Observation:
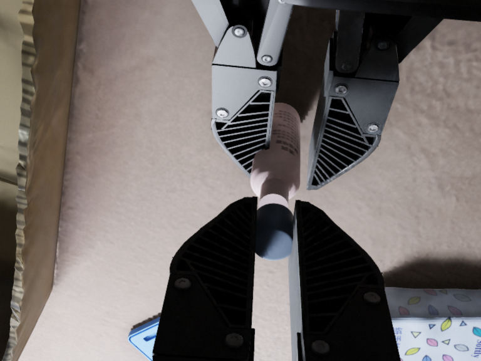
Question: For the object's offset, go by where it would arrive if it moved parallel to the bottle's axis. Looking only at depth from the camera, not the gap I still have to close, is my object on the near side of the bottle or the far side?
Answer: It's on the near side.
